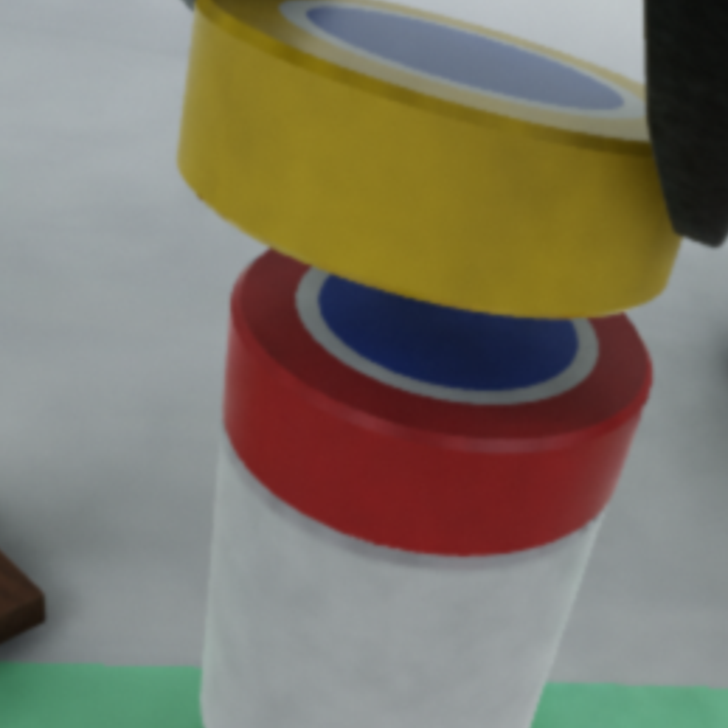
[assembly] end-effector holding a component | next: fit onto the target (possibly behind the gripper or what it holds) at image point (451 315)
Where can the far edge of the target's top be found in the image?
(466, 228)
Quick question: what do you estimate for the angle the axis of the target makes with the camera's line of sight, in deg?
61°
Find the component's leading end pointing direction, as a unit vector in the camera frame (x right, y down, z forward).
[-0.27, 0.86, 0.43]
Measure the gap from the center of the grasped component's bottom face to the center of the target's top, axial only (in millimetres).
12.8 mm
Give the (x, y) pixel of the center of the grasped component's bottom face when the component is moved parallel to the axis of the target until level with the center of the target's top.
(407, 345)
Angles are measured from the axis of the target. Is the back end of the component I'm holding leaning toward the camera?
No.
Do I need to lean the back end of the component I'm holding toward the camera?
Yes.
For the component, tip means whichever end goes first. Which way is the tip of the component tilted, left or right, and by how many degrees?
Left, 2 degrees
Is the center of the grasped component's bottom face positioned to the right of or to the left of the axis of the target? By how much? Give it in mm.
Left, 3.4 mm
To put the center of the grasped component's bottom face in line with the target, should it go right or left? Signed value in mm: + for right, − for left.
3.4
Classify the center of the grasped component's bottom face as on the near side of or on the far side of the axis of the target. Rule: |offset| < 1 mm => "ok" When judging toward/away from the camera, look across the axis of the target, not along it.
Near side
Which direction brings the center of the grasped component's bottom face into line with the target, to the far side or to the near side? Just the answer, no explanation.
Far side
